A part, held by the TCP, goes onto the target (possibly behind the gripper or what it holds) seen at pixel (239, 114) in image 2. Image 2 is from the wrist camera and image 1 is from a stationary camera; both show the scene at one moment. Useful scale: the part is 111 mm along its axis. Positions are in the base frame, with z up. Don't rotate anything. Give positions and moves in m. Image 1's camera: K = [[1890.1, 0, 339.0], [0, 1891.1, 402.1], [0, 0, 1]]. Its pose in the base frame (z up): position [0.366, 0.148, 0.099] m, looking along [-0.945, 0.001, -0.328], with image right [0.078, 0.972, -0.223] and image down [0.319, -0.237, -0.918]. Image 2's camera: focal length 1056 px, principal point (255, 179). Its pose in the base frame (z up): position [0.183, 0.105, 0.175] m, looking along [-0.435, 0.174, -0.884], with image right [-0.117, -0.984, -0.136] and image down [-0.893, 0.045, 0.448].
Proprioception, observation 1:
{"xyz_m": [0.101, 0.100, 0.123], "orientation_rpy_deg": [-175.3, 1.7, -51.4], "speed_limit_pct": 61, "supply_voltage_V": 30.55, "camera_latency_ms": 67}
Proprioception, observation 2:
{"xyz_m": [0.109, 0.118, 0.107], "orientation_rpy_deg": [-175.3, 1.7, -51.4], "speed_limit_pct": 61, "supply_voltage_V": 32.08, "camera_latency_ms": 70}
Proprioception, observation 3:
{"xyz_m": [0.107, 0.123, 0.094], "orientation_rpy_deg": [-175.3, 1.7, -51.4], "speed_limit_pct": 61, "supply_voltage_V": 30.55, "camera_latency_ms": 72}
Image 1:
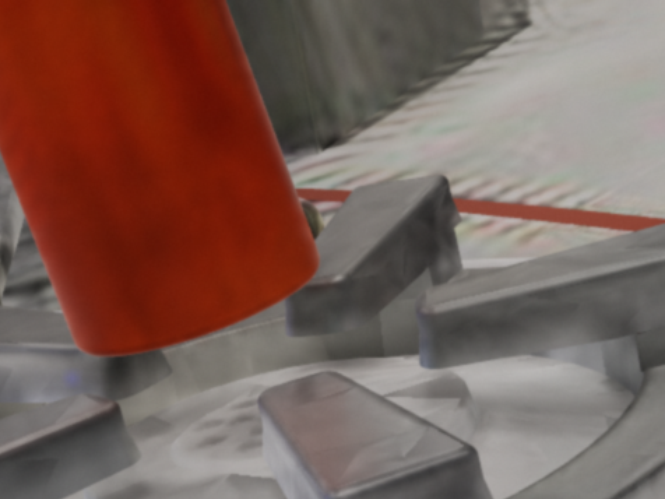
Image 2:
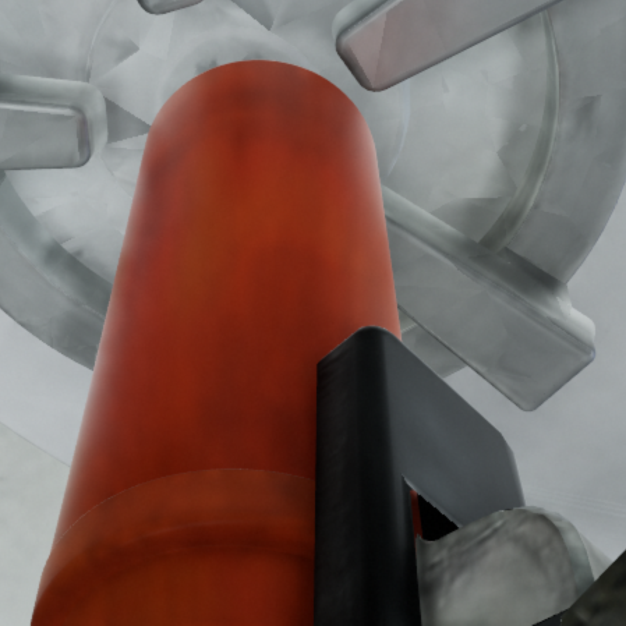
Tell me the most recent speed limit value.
61%
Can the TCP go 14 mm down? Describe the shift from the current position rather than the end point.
[0.000, 0.000, -0.014]
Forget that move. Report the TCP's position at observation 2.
[0.109, 0.118, 0.107]
